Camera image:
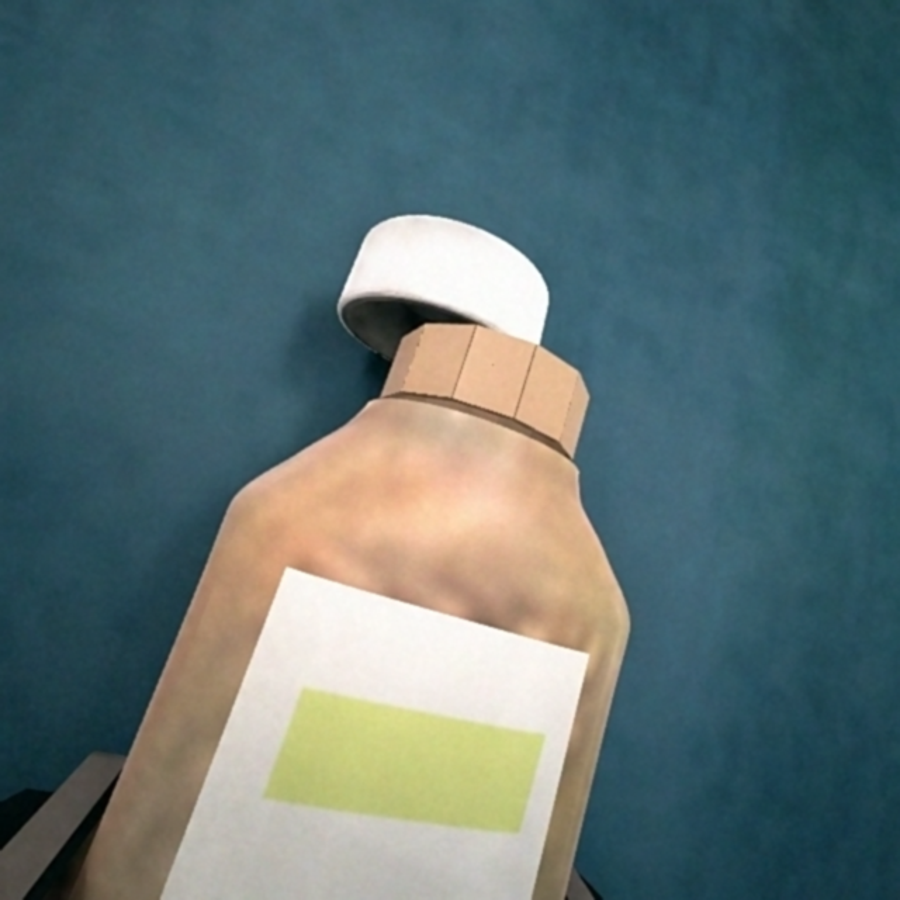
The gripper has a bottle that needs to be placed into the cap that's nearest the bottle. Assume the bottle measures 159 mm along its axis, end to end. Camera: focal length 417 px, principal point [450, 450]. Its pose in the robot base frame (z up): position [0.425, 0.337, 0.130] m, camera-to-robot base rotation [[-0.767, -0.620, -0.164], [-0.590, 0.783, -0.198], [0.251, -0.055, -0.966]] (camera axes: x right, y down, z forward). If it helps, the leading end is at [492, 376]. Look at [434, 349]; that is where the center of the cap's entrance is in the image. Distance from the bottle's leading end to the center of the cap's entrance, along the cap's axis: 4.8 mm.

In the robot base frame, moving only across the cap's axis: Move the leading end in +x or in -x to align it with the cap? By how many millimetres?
+x, 9.8 mm
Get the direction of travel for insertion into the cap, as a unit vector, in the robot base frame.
[0.35, -0.94, 0.00]
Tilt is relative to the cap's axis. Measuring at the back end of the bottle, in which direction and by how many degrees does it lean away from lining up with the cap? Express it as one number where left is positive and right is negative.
+2°
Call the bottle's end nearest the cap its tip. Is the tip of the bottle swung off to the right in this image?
Yes.
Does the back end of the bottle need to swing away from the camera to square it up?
Yes
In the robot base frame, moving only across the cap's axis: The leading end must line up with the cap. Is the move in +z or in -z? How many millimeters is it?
-z, 10.9 mm
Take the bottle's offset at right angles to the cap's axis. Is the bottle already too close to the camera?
Yes
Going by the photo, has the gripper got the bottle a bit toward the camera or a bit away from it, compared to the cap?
A bit toward the camera, 8.7 mm.
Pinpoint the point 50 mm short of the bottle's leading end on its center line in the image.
[404, 649]
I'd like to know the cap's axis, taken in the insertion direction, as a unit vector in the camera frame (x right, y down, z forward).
[0.28, -0.95, 0.13]
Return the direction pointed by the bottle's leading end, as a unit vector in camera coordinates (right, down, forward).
[0.31, -0.93, 0.19]
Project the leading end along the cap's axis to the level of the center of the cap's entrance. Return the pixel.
[498, 352]
